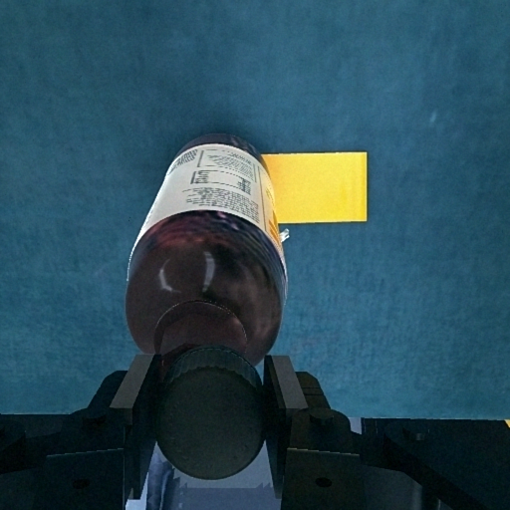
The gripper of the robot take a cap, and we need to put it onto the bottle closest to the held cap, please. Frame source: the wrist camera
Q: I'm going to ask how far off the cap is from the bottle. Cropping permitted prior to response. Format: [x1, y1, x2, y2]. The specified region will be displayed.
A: [110, 310, 300, 500]
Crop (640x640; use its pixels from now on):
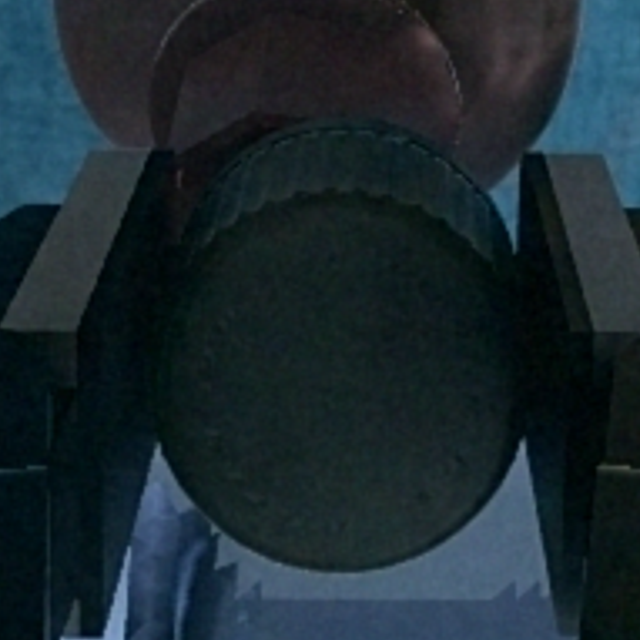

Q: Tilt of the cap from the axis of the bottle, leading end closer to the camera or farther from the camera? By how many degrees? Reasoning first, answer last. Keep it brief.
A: Leading end at [347, 292]
10 mm back along its center line: [343, 339]
If it were straight, that would be at [342, 374]
The difference has a component of 30.9 px closer to the camera
At about 9.82 px/mm, that's 30.9 / 9.82 = 3.1 mm
Its tail end leans asin(3.1 / 10) = 18° that way, so its leading end points farther from the camera
=> 18 degrees farther

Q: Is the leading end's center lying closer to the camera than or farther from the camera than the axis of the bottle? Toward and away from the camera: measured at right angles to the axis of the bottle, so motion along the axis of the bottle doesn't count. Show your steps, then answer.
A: Leading end at [347, 292], bottle at [288, 230]
Gap along the axis ≈ 5.4 mm
Pushed straight on, it lands at [350, 252]
Its miss has a component of 17.7 px farther from the camera
Scale that way ≈ 9.25 px/mm
Offset = 17.7 / 9.25 = 1.9 mm
=> farther
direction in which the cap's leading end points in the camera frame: [-0.05, -0.11, 0.99]
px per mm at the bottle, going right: 11.5
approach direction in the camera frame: [-0.03, -0.41, 0.91]
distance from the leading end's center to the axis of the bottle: 5.8 mm
